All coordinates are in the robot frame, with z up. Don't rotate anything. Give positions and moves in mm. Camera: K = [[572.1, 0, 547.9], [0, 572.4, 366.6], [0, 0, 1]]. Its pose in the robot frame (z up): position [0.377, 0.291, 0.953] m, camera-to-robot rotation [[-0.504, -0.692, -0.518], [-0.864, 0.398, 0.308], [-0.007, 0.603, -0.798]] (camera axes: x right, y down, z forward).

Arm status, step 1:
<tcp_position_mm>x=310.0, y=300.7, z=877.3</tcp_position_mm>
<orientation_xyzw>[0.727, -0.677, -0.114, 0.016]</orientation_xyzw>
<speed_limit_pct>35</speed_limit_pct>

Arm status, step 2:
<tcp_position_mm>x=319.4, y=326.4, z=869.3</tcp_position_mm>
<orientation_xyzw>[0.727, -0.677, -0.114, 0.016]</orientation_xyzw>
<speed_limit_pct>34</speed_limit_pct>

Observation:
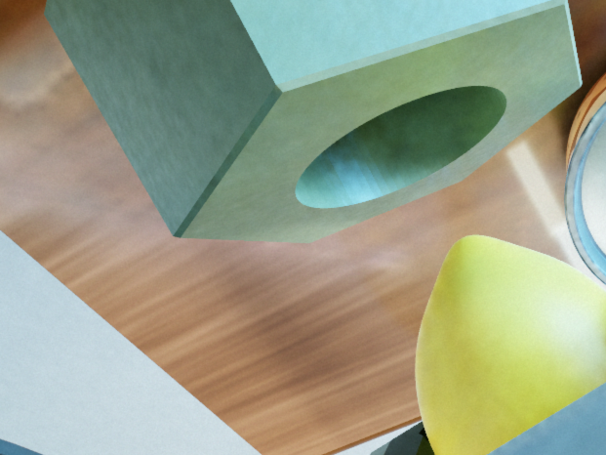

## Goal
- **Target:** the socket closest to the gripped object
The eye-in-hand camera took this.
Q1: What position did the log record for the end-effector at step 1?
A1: x=310.0, y=300.7, z=877.3

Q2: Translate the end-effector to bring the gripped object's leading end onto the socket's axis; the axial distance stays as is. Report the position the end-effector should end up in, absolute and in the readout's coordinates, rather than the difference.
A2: x=319.7, y=328.3, z=869.9

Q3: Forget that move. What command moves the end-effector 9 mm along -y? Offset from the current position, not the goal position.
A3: x=0.0, y=-9.0, z=0.0
